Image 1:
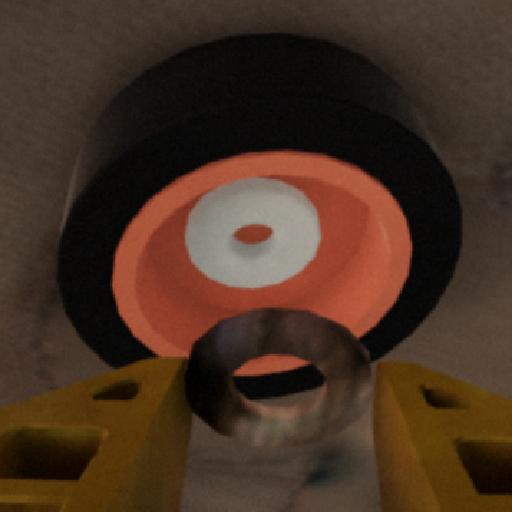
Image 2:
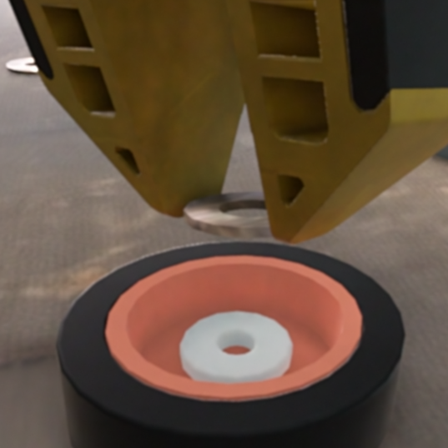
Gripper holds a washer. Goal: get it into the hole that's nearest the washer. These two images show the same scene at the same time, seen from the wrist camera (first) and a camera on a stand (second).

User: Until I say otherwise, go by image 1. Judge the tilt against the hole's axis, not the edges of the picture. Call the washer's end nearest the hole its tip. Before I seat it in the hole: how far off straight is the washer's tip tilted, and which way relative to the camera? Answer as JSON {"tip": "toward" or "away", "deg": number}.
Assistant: {"tip": "away", "deg": 7}
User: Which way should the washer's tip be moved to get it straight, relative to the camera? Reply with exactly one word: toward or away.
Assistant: toward
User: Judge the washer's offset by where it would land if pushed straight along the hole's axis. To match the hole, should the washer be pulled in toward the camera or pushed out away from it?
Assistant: Pushed out
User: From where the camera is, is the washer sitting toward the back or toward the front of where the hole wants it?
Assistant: front
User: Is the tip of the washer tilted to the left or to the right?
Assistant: The tip is tilted to the right.
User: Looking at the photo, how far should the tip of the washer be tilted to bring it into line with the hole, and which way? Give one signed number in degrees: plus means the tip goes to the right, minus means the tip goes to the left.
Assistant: -7°
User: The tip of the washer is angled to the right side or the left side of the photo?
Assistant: It is angled to the right side.
